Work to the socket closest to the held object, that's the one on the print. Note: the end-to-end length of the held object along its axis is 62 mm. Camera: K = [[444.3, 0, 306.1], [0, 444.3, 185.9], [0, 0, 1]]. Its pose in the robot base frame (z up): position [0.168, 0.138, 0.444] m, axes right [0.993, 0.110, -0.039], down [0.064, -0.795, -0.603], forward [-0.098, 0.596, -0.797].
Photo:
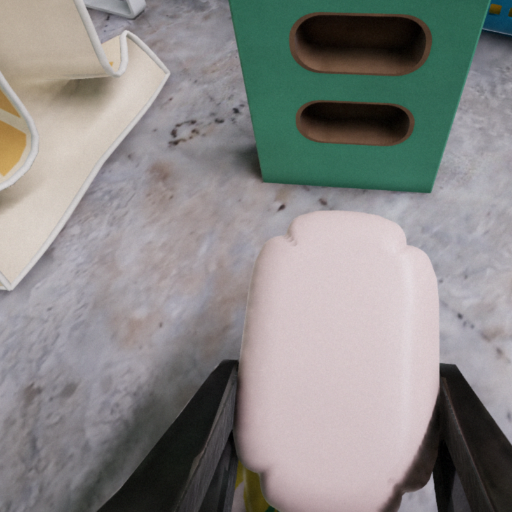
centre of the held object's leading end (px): (346, 213)
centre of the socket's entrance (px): (359, 45)
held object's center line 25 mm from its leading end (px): (339, 323)
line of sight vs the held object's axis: 74°
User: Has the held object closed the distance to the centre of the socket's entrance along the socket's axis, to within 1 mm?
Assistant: no
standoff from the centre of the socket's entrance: 65 mm
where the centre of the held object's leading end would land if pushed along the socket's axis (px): (357, 46)
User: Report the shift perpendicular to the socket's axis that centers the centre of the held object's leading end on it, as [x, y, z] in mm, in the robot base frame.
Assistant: [0.3, 0.0, 0.3]
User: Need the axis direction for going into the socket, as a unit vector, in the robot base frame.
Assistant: [0.00, 1.00, 0.00]
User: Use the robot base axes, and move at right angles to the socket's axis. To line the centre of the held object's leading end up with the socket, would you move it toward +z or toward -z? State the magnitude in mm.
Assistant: 0 mm
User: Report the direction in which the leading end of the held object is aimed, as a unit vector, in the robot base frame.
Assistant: [0.00, 0.95, 0.30]
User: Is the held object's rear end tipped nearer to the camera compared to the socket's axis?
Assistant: no
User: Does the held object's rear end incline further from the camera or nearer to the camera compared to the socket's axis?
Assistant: further
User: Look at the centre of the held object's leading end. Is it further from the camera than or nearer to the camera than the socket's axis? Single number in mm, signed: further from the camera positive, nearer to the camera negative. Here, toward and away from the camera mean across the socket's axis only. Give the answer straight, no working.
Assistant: 0
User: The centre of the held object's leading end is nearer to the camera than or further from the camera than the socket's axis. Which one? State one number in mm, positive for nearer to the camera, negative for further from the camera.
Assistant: 0
